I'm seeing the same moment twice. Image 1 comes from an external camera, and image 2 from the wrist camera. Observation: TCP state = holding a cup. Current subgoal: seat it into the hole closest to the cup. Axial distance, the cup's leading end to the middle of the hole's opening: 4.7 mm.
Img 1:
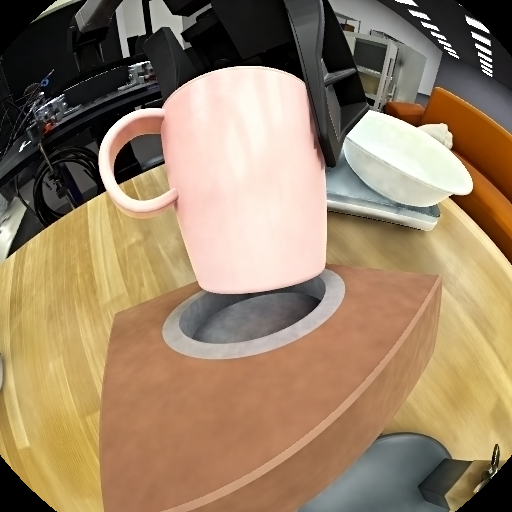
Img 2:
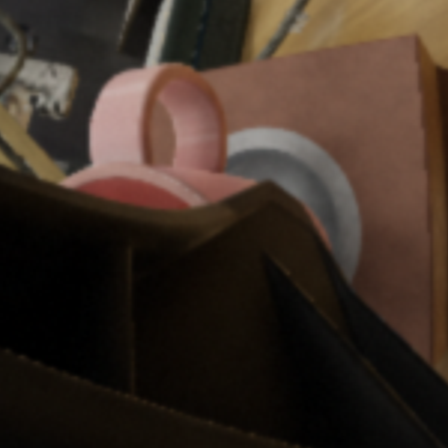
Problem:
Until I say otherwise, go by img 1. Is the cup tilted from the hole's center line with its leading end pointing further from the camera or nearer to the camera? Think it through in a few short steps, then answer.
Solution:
Leading end at (262, 276)
50 mm back along its center line: (242, 149)
If it were straight, that would be at (227, 147)
The difference has a component of 4.0 px further from the camera
At about 0.72 px/mm, that's 4.0 / 0.72 = 5.6 mm
Its back end leans asin(5.6 / 50) = 6° that way, so its leading end points nearer to the camera
Final answer: Nearer

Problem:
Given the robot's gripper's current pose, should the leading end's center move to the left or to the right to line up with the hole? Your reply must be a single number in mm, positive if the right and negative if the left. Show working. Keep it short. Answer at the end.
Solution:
Leading end at (262, 276), hole at (250, 298)
Gap along the axis ≈ 4.7 mm
Pushed straight in, it lands at (265, 287)
Its miss has a component of 17.5 px to the right
Scale that way ≈ 2.69 px/mm
Offset = 17.5 / 2.69 = 6.5 mm
Final answer: -6.5

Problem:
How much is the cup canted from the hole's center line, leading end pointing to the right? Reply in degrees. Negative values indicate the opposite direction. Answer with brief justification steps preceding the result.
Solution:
Leading end at (262, 276)
50 mm back along its center line: (242, 149)
If it were straight, that would be at (227, 147)
The difference has a component of 14.9 px to the right
At about 2.66 px/mm, that's 14.9 / 2.66 = 5.6 mm
Its back end leans asin(5.6 / 50) = 6° that way, so its leading end points to the left
Final answer: -6

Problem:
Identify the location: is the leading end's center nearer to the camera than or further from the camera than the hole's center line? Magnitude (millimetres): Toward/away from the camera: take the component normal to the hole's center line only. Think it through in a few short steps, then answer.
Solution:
Img 1: leading end at (262, 276), hole at (250, 298)
Img 2: leading end at (257, 264), hole at (255, 235)
Let g be the gap along the axis, d the offset away from img 1's camera, and s the offset to the right in img 1
s ≈ 6.5 mm
In img 1 it looks 6.7 mm out along the axis: 0.92 g + 0.38 d - 0.02 s = 6.7
In img 2 it looks -0.8 mm out along the axis: 0.45 g - 0.82 d + 0.36 s = -0.8
Solving: g = 4.8 mm, d = 6.4 mm
Final answer: 6.4 mm further

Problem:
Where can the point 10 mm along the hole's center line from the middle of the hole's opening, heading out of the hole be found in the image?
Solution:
(242, 272)

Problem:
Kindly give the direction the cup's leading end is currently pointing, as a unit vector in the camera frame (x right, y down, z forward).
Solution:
[0.15, 0.98, 0.10]

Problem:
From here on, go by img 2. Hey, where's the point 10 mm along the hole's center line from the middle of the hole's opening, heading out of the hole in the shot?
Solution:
(240, 235)

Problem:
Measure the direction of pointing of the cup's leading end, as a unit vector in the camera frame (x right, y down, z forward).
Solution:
[0.45, -0.06, 0.89]

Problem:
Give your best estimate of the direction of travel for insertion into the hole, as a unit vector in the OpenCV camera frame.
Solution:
[0.50, 0.09, 0.86]

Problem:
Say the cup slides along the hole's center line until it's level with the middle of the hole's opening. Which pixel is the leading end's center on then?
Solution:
(264, 264)
